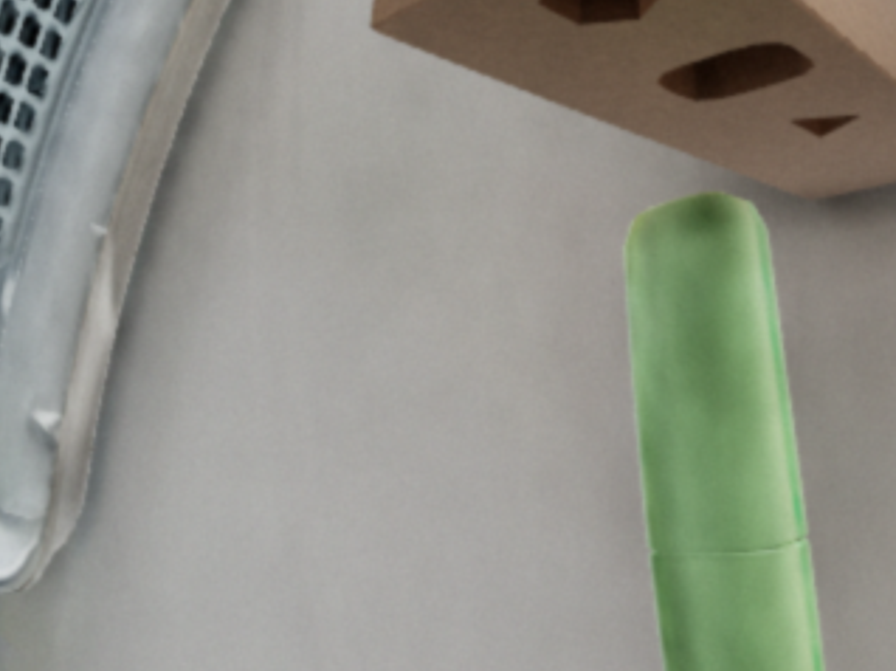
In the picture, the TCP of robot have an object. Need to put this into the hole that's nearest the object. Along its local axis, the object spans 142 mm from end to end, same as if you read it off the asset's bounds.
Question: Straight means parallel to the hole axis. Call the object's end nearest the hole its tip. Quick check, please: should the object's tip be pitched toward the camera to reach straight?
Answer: Yes

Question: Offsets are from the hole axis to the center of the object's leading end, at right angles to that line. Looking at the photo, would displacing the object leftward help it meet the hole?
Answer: No

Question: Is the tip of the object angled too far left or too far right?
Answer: Too far left
